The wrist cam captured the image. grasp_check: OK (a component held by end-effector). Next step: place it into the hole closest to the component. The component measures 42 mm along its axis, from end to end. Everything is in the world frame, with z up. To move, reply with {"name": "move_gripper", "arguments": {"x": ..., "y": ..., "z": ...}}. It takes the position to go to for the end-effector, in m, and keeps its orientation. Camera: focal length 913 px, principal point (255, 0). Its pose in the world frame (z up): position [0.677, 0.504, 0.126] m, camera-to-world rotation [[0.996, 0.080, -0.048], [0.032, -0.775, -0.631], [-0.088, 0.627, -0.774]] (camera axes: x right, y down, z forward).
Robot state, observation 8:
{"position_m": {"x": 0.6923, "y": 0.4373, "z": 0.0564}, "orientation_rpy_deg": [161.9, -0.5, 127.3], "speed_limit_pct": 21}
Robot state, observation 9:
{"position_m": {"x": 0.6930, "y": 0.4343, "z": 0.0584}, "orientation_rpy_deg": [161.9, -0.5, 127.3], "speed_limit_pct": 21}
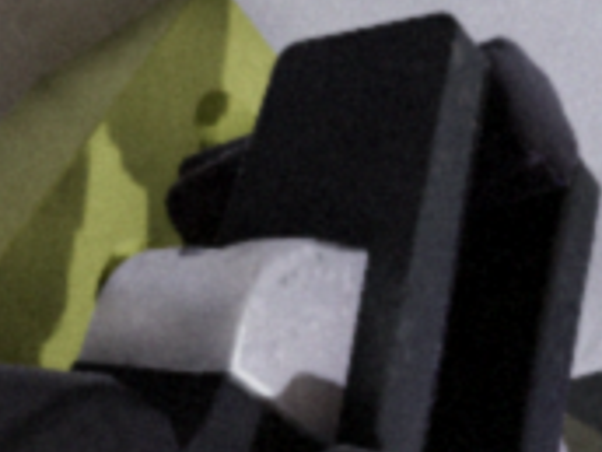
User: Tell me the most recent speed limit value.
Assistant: 21%
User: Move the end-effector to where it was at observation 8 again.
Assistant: {"name": "move_gripper", "arguments": {"x": 0.6923, "y": 0.4373, "z": 0.0564}}
